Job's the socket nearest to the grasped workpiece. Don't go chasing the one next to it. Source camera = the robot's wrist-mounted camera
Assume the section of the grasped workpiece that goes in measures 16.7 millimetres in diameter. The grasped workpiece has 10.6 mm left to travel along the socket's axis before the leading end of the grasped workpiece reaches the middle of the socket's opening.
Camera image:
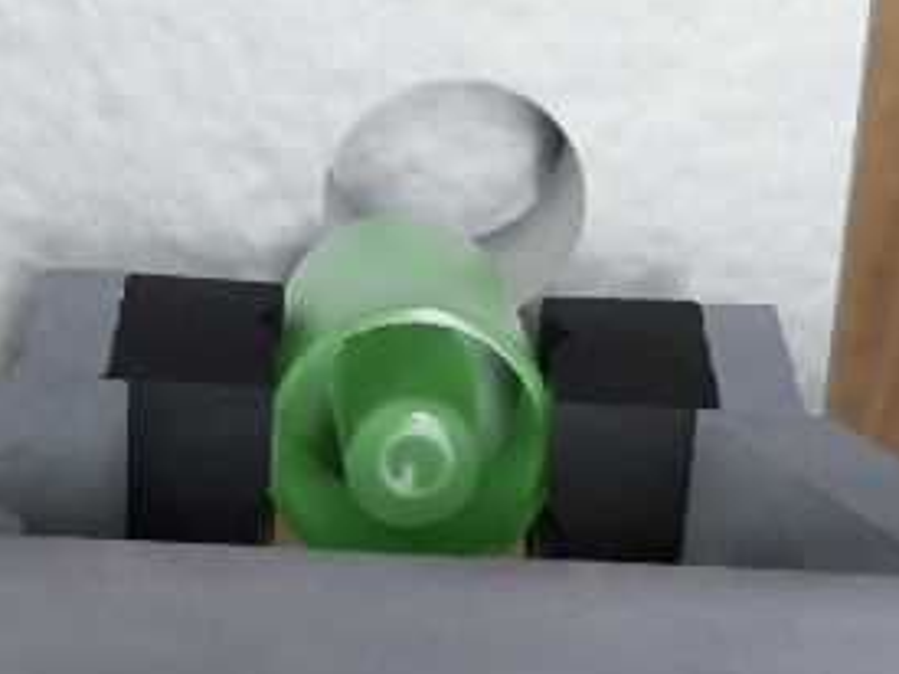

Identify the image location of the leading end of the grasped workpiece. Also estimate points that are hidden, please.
(396, 326)

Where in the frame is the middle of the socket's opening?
(454, 203)

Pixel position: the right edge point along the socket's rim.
(586, 190)

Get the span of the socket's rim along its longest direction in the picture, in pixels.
264

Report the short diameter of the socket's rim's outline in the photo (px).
245

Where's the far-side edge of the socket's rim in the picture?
(466, 324)

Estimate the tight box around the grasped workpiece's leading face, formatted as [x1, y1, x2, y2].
[277, 212, 513, 437]

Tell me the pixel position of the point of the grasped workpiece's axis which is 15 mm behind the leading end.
(404, 398)

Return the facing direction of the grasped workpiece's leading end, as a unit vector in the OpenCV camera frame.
[-0.08, -0.26, 0.96]

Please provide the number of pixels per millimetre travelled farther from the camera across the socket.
13.5

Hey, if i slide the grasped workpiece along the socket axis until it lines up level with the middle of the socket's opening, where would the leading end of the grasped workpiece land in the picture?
(391, 266)

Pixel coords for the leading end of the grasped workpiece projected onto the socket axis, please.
(462, 260)

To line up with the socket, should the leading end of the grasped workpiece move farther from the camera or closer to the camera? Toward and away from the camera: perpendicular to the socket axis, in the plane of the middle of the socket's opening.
Closer

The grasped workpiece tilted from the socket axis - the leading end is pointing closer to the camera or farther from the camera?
Farther

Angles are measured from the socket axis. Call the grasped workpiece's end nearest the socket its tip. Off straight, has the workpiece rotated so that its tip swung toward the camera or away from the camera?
Away from the camera

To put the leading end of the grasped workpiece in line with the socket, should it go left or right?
Right

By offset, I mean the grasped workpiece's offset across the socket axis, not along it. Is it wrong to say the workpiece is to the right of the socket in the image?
Yes

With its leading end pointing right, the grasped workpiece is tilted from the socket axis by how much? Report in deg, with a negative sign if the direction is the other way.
-1

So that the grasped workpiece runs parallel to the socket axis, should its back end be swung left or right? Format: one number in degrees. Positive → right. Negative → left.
-1
